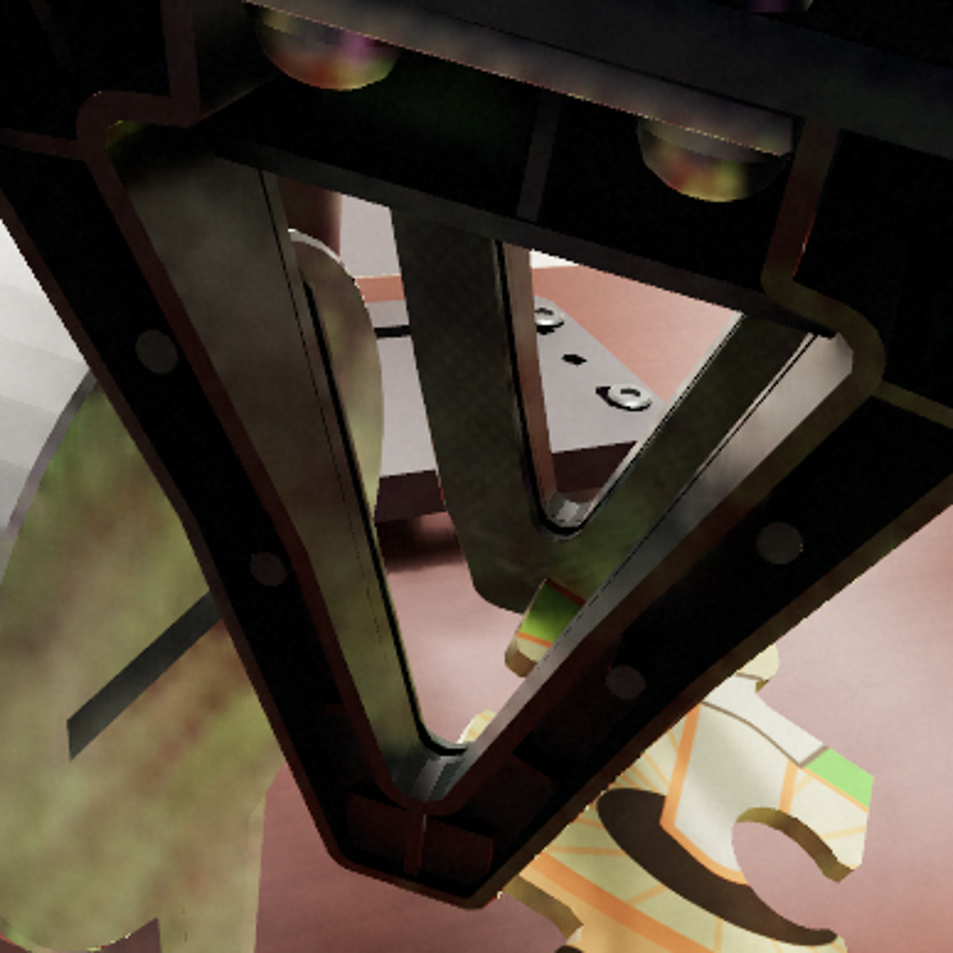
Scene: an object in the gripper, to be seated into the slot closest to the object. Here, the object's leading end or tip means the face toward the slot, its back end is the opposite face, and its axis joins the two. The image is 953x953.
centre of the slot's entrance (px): [215, 604]
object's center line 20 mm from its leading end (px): [669, 799]
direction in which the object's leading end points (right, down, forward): [-0.83, -0.55, -0.13]
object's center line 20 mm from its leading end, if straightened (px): [695, 756]
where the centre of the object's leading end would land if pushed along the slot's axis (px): [257, 599]

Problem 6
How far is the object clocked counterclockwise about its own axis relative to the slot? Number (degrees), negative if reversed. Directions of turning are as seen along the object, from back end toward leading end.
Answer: -2.8

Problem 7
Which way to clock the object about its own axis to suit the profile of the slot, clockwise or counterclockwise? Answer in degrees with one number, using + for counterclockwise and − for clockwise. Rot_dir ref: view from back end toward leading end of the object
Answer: 2.8

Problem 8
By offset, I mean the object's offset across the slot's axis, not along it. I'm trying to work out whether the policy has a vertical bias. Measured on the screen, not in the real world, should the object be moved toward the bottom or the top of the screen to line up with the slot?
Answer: Bottom

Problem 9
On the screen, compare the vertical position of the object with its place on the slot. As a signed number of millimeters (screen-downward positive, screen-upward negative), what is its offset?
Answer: -1.7 mm

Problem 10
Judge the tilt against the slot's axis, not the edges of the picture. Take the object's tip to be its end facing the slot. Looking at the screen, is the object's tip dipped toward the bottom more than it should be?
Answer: No

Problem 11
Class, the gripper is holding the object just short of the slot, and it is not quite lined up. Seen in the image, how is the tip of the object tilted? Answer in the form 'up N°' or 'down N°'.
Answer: up 13.0°

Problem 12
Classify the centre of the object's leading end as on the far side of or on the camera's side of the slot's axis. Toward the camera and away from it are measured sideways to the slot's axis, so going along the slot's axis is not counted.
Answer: far side

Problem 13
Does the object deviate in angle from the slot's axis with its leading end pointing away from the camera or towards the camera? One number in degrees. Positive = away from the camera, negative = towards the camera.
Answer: -19.5

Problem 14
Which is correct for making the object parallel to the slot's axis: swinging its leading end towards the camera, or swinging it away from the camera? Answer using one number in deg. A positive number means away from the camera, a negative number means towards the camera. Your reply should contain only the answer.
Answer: 19.5
